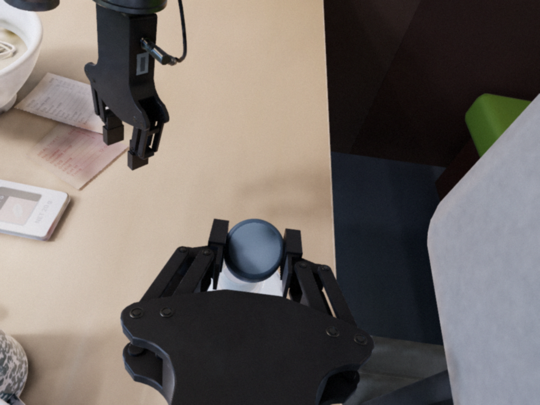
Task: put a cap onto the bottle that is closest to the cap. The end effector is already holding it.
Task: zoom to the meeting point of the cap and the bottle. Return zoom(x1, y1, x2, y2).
zoom(180, 220, 310, 350)
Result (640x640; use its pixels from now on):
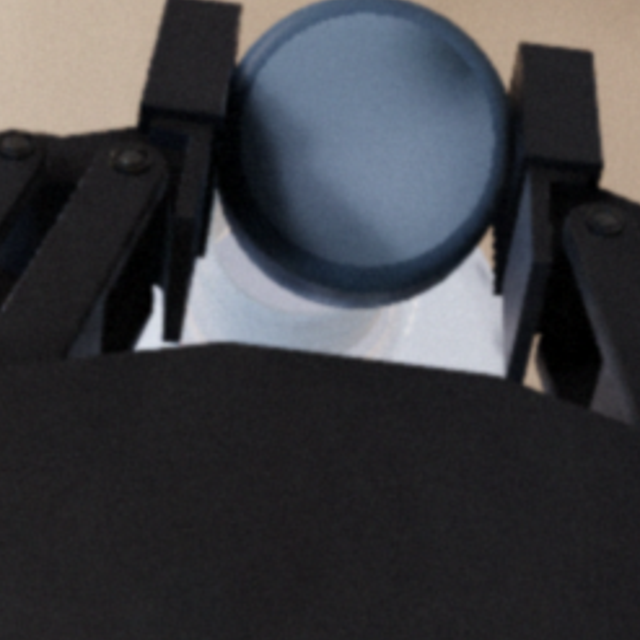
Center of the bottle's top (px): [304, 226]
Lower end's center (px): [358, 164]
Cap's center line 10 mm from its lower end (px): [363, 150]
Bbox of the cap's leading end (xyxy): [215, 25, 499, 309]
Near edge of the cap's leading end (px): [325, 306]
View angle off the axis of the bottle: 25°
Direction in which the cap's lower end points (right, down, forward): [-0.09, 0.28, 0.96]
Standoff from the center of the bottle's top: 30.7 mm
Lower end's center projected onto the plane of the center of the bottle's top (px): [329, 279]
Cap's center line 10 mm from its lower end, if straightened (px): [369, 121]

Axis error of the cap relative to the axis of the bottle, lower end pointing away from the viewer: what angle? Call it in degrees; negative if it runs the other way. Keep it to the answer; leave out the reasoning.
19

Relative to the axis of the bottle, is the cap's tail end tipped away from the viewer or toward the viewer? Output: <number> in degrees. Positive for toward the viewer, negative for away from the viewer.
19

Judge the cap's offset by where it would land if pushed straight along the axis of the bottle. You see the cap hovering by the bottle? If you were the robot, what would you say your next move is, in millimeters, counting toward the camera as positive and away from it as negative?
-6.1 mm

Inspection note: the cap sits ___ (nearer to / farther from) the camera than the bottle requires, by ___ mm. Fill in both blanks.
Nearer to, 6.1 mm
